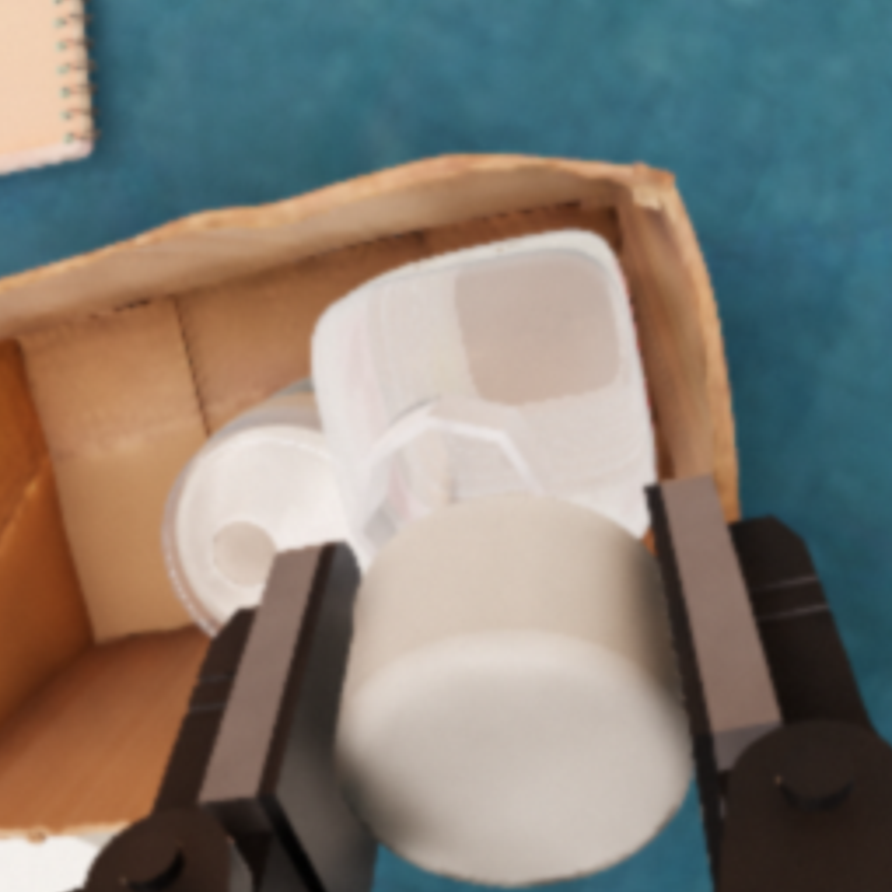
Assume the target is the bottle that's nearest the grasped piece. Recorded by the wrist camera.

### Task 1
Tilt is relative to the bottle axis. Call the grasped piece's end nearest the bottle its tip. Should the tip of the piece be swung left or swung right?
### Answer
It should be swung right.

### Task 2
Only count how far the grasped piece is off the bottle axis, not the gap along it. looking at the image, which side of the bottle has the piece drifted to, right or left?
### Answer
right

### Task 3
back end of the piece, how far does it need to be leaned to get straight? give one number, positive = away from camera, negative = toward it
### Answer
-16°

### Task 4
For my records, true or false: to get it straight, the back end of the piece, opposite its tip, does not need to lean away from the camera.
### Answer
True

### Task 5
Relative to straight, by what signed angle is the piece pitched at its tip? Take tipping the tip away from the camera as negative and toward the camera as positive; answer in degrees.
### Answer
+16°
